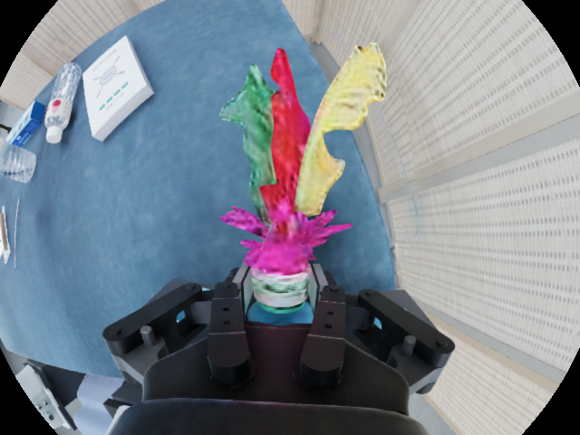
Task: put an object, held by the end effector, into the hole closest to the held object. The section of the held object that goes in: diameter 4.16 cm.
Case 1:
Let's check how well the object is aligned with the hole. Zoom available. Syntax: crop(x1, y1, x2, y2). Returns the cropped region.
crop(120, 80, 420, 380)
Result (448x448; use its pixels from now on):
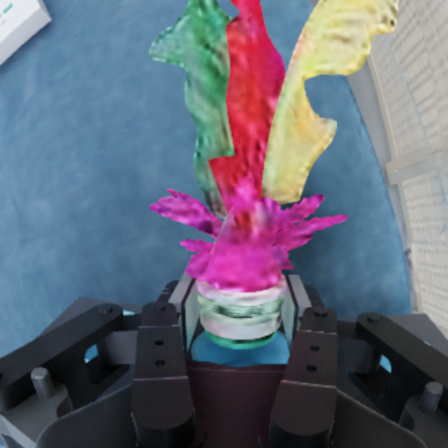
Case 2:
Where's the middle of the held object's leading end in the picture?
(240, 330)
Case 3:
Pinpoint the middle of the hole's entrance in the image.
(243, 349)
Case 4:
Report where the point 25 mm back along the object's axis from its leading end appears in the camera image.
(241, 283)
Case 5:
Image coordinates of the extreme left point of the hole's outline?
(196, 347)
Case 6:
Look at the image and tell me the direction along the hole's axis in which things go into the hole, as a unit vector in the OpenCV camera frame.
[-0.04, 0.98, 0.21]
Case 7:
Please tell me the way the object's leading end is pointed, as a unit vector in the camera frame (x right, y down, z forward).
[-0.04, 0.99, 0.14]
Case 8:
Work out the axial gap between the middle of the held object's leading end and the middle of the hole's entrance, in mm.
9.0 mm
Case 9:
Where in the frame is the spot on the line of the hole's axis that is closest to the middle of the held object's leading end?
(244, 334)
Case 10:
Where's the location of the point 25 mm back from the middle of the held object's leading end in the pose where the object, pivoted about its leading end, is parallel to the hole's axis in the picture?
(241, 285)
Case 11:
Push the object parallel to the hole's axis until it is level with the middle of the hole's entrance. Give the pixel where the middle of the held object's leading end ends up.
(239, 345)
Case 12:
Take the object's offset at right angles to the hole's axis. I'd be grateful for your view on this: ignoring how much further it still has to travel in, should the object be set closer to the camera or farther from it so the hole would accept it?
closer
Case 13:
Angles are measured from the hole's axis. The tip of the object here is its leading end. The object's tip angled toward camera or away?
toward
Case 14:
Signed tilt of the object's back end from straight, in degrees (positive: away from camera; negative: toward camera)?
+4°
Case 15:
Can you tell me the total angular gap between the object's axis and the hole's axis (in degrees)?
4°
